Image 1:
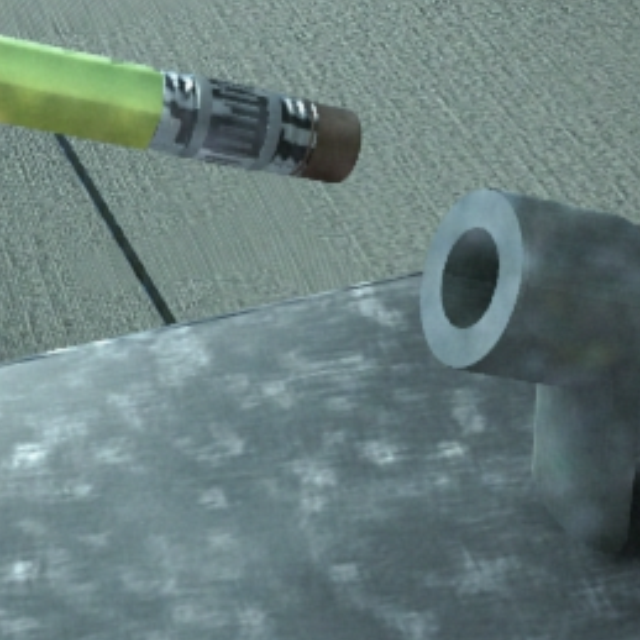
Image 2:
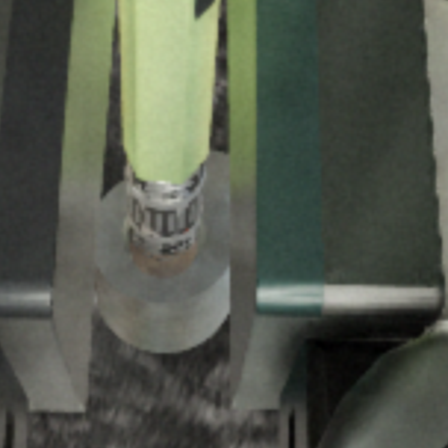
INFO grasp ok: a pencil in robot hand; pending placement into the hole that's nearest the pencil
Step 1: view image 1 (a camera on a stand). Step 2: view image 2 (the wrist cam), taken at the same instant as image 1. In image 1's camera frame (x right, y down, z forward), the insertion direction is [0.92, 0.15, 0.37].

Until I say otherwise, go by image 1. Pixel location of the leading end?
(346, 147)
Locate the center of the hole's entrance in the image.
(469, 278)
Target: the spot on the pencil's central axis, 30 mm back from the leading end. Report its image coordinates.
(32, 85)
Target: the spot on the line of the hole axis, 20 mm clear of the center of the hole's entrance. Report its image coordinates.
(281, 241)
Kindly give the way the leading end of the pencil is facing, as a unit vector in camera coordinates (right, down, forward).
[0.93, 0.13, 0.35]
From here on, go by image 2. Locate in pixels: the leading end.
(163, 249)
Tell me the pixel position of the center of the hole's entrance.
(163, 233)
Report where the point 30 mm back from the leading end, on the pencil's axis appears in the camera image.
(167, 81)
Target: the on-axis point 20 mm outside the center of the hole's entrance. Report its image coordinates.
(161, 145)
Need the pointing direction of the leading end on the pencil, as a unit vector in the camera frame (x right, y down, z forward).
[-0.04, 0.62, 0.78]
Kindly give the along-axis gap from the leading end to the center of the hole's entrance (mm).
15.5 mm
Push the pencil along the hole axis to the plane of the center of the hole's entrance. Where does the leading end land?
(165, 311)
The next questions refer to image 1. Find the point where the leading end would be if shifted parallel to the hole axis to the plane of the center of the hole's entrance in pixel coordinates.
(490, 179)
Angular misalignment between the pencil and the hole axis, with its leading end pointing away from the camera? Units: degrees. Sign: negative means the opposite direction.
-1
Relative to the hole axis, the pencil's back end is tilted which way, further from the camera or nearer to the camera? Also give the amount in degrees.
Further, 1°
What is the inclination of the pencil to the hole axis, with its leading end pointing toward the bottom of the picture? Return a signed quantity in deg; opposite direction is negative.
-1
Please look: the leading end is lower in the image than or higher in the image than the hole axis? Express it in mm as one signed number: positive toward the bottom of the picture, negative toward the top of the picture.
-9.5
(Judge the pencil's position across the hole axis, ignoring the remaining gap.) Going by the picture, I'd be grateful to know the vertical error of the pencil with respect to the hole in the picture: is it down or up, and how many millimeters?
Up, 9.5 mm
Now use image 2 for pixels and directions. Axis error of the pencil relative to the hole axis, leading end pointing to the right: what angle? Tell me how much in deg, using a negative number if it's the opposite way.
-1
